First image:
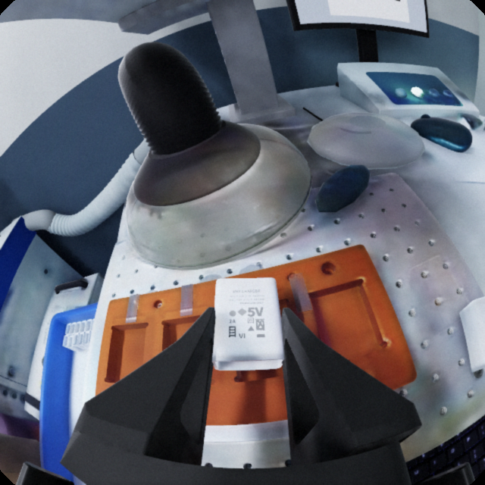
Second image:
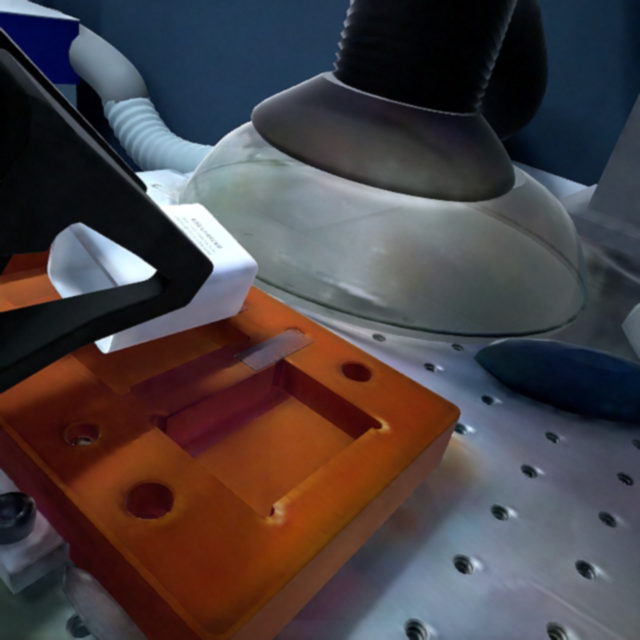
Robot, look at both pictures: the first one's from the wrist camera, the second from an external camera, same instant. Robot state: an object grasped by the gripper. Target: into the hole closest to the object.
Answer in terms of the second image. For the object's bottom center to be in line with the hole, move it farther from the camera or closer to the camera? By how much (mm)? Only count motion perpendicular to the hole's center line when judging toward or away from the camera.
8.9 mm closer
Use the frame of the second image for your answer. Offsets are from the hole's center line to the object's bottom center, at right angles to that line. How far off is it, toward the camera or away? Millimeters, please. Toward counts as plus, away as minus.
-8.9 mm
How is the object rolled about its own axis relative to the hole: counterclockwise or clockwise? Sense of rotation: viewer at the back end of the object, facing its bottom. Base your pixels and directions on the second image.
clockwise
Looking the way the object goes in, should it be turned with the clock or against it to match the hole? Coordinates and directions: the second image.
Against it
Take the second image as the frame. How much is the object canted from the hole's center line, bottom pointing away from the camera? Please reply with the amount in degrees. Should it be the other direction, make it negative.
+11
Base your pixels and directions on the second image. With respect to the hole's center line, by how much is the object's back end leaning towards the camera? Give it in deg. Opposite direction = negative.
+11
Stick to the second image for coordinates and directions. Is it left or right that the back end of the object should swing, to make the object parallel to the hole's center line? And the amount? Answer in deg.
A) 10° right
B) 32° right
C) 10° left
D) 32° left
C
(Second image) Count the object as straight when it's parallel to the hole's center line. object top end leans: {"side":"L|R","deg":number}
{"side":"R","deg":10}
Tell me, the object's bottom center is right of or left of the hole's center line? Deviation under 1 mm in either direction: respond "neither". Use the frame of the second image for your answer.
left
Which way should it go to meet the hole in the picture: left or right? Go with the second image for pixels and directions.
Right
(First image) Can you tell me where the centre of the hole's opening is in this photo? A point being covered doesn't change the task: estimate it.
(262, 339)
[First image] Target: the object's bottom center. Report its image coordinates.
(246, 331)
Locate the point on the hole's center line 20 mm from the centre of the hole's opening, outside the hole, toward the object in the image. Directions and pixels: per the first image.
(255, 329)
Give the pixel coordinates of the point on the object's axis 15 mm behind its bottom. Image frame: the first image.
(247, 321)
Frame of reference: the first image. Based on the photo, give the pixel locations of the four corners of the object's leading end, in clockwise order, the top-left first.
(219, 297), (271, 296), (278, 368), (217, 370)
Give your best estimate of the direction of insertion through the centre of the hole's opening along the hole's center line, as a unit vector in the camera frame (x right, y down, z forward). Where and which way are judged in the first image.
[0.25, 0.63, 0.74]
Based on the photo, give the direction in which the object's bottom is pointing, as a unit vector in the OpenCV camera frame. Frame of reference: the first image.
[0.00, 0.68, 0.74]
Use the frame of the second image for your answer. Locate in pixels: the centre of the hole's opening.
(150, 332)
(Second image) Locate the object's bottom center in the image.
(148, 298)
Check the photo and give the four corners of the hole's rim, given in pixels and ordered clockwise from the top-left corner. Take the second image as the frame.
(36, 325), (172, 285), (252, 338), (119, 396)
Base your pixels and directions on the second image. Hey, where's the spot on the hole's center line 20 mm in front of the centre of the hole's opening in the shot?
(154, 271)
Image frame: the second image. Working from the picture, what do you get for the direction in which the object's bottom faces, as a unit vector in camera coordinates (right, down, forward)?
[-0.40, 0.71, 0.58]
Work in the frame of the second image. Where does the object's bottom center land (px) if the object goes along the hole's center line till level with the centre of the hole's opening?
(147, 316)
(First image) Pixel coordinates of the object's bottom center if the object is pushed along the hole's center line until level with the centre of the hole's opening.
(249, 334)
